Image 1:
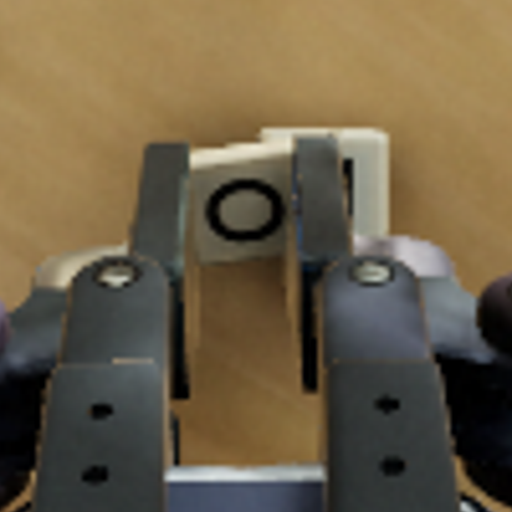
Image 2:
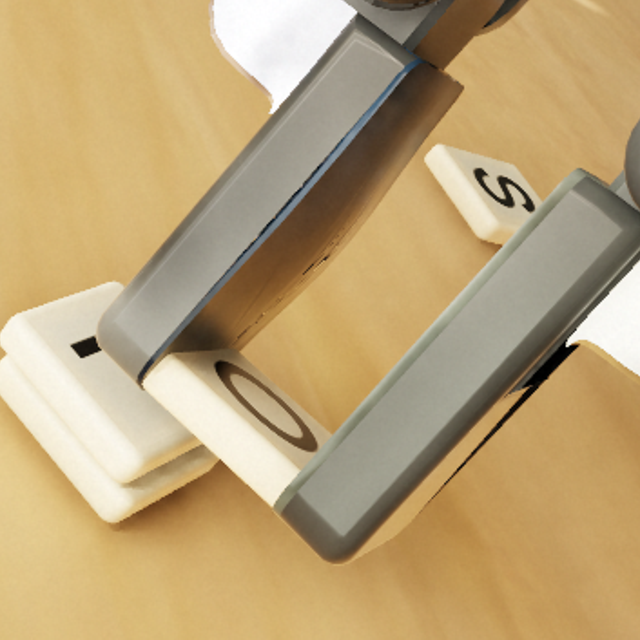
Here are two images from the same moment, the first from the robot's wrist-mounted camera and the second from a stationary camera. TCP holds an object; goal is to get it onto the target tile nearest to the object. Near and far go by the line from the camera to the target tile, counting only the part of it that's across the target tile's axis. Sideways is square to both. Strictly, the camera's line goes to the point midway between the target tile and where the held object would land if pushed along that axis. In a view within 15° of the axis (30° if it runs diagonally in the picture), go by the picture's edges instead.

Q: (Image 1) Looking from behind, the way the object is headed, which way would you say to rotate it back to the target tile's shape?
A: Clockwise.

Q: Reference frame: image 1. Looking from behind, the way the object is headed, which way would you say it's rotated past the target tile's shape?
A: Counterclockwise.

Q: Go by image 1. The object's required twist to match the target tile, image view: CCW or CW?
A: CW

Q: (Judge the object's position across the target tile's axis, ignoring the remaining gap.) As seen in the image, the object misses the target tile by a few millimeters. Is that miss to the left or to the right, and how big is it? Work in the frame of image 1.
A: To the left, 12 mm

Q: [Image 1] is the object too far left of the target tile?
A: yes

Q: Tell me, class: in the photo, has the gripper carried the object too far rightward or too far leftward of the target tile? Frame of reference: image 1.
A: It has carried it too far leftward.

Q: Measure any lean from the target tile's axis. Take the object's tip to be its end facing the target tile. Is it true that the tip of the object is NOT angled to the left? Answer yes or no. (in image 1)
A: no

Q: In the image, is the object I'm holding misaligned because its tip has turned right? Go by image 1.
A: No

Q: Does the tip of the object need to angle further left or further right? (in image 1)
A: Further right

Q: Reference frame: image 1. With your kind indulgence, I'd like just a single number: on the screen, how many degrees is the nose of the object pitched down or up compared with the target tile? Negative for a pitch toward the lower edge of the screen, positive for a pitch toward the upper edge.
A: +16°

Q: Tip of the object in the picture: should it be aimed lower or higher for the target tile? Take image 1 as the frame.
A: lower

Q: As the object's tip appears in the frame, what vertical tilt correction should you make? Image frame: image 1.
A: Tip tilted down

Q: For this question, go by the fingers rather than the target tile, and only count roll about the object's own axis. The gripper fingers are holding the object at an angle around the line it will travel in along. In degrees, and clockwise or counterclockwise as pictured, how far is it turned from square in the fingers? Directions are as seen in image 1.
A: 8 degrees, counterclockwise

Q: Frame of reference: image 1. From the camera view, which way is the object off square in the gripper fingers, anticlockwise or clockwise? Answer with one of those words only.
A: anticlockwise

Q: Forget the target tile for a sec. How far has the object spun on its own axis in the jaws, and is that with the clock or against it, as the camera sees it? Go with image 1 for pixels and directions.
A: 8 degrees against the clock
